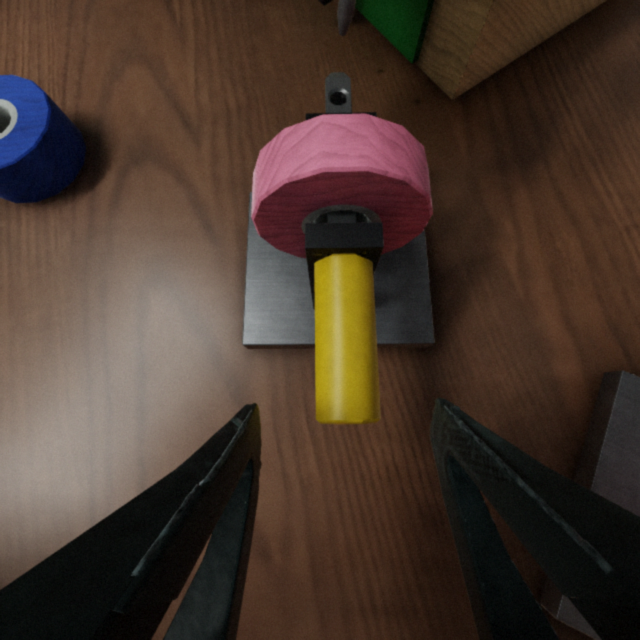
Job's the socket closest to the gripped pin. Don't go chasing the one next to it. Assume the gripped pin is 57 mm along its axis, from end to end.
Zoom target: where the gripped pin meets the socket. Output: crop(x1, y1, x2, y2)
crop(250, 0, 410, 160)
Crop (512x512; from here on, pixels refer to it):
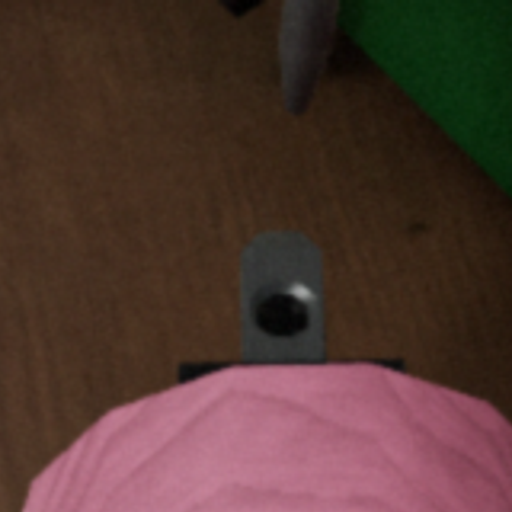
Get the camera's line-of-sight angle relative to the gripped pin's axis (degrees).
64
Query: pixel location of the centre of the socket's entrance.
[283, 309]
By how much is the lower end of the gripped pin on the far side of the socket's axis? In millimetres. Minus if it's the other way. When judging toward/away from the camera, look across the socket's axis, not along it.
0.1
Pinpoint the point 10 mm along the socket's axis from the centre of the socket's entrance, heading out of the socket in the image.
[285, 239]
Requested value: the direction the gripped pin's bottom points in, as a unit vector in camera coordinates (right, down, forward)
[-0.11, 0.40, 0.91]
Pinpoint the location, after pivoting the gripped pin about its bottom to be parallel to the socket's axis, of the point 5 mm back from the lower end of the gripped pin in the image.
[297, 61]
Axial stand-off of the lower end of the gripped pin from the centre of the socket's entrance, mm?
25.4 mm
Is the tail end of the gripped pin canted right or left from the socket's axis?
right
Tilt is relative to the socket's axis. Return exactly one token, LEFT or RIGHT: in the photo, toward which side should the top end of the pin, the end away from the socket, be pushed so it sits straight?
LEFT
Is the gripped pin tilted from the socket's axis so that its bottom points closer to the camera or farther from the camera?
closer
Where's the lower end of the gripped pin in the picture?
[295, 110]
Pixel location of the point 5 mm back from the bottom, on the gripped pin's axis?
[303, 56]
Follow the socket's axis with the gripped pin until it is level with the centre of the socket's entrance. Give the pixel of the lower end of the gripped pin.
[286, 309]
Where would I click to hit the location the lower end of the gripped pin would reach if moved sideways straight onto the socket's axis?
[290, 111]
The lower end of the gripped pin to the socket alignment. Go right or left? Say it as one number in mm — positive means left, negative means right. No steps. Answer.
0.5
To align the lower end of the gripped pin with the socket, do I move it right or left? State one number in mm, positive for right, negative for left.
-0.5
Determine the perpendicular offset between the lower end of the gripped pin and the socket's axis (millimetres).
0.5
